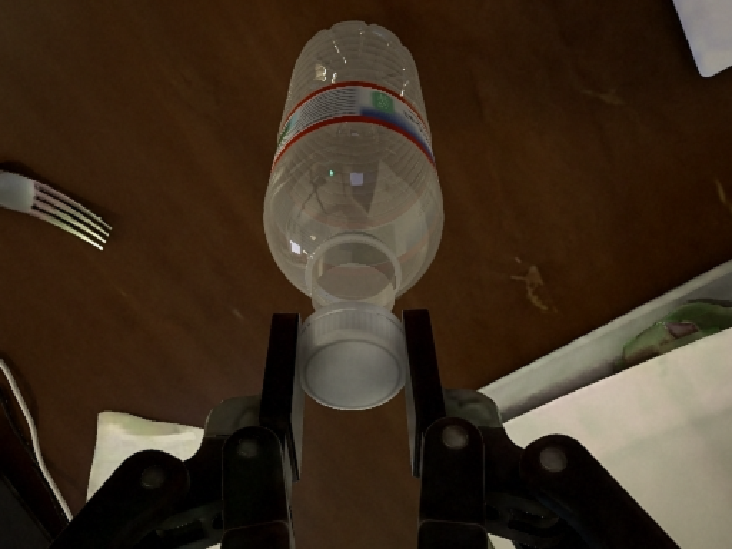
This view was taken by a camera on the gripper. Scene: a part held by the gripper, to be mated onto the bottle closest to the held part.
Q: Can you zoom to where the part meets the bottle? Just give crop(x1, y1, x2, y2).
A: crop(270, 230, 490, 450)
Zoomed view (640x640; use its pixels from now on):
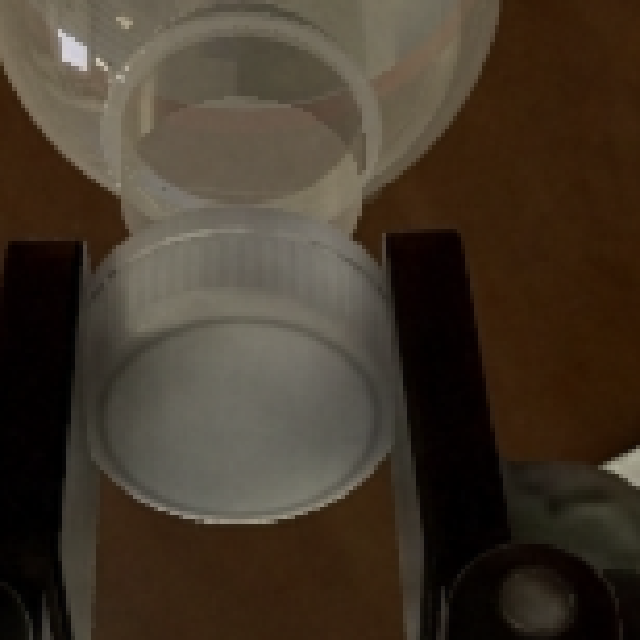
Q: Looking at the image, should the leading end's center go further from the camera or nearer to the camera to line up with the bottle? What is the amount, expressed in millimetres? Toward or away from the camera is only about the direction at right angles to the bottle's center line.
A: further, 4.0 mm
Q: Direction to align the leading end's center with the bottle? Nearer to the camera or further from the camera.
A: further
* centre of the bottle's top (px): (241, 197)
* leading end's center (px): (238, 326)
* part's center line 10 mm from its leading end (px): (239, 406)
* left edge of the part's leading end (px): (77, 326)
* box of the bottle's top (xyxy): [118, 95, 363, 292]
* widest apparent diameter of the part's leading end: 321 px
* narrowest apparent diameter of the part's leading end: 236 px
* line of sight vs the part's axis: 43°
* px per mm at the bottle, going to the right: 9.9
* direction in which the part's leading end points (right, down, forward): [-0.02, -0.60, 0.80]
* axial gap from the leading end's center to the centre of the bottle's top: 24.9 mm
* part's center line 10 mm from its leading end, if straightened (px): (237, 402)
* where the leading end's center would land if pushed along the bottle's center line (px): (240, 165)
